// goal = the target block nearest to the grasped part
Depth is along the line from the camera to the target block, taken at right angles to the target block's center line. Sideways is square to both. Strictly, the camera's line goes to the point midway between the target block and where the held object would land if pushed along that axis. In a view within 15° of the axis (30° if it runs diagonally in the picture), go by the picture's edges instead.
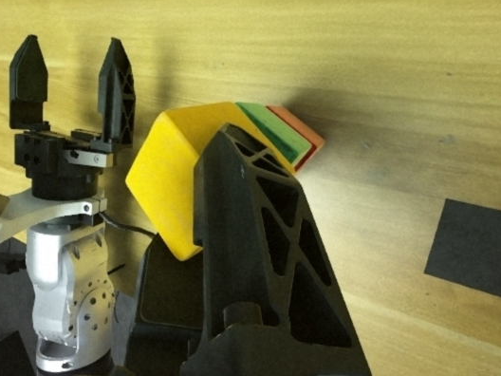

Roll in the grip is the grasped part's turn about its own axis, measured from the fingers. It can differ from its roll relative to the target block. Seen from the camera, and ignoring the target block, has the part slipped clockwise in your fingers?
Yes
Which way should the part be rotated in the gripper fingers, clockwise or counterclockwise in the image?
Counterclockwise
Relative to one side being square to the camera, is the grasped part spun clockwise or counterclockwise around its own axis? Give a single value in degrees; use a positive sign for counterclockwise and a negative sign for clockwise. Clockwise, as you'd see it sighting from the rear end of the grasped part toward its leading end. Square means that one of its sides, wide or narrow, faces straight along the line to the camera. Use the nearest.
21.5
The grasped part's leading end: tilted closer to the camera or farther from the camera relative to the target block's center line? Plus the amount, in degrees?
Closer, 13.8 degrees
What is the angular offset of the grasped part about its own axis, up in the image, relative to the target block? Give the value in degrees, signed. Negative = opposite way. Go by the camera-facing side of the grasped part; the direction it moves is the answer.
-6.2
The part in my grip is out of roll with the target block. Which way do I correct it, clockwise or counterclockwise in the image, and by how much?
Counterclockwise, by 6.2°.
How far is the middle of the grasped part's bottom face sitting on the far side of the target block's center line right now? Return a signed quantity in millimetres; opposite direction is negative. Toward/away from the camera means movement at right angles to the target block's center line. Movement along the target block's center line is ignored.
-3.8
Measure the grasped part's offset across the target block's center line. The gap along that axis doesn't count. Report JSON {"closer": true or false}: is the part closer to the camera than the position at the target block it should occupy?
{"closer": true}
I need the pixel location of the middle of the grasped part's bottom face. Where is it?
(237,163)
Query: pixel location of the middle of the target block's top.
(240,158)
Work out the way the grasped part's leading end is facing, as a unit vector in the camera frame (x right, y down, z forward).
[0.63, -0.22, 0.74]
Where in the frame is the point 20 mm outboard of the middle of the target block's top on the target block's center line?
(223,165)
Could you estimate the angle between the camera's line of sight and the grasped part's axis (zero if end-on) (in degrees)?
38.7 degrees
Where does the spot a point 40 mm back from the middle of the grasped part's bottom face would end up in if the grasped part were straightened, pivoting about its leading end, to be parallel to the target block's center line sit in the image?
(189,183)
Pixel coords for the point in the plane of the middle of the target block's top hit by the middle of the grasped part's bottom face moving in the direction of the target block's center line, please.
(248,159)
